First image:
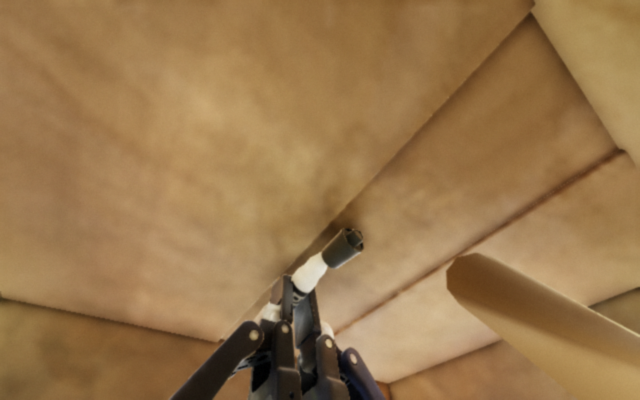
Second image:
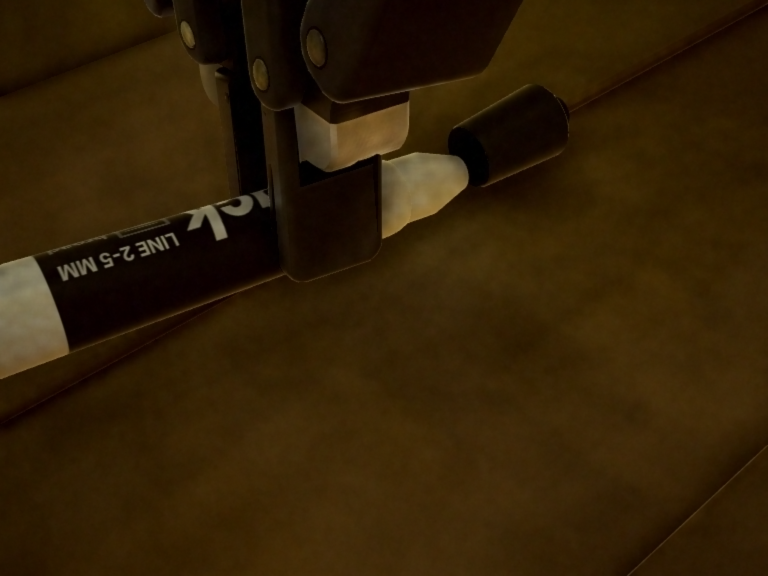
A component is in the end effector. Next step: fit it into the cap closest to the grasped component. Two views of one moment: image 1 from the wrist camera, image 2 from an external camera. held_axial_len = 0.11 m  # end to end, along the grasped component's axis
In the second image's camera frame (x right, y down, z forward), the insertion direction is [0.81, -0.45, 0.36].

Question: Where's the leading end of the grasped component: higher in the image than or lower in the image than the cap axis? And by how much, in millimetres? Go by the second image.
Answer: Lower, 2.0 mm
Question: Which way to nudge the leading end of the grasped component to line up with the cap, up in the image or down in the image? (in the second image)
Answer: Up
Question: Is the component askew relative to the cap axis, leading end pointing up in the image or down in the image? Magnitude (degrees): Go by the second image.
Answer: Down, 7°
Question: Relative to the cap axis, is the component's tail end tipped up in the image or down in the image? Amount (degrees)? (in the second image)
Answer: Up, 7°
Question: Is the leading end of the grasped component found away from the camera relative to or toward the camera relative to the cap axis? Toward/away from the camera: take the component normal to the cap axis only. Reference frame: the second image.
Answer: Away
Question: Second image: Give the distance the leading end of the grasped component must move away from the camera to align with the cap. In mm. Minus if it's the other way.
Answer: -3.2
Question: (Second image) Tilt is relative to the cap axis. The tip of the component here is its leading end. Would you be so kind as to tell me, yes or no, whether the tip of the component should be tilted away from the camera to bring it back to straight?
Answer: No
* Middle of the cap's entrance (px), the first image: (330, 258)
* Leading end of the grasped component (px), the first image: (325, 255)
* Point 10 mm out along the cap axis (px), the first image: (321, 266)
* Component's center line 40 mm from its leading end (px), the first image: (293, 291)
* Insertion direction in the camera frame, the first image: [0.61, -0.66, -0.43]
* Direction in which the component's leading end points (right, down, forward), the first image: [0.59, -0.75, -0.29]
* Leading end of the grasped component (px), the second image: (457, 172)
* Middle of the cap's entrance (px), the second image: (468, 156)
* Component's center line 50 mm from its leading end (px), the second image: (265, 235)
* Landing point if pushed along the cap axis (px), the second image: (466, 168)
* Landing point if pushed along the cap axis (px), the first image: (328, 253)
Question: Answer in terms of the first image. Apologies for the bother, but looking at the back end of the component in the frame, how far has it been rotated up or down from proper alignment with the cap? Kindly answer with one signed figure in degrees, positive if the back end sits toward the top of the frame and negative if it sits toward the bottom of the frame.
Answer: -7°
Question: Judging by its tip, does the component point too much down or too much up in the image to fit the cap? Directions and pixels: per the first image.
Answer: up
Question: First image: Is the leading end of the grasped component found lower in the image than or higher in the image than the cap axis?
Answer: Higher
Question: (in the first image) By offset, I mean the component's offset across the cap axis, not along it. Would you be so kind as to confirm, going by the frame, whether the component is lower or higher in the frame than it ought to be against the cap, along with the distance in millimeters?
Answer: Higher, 3.3 mm
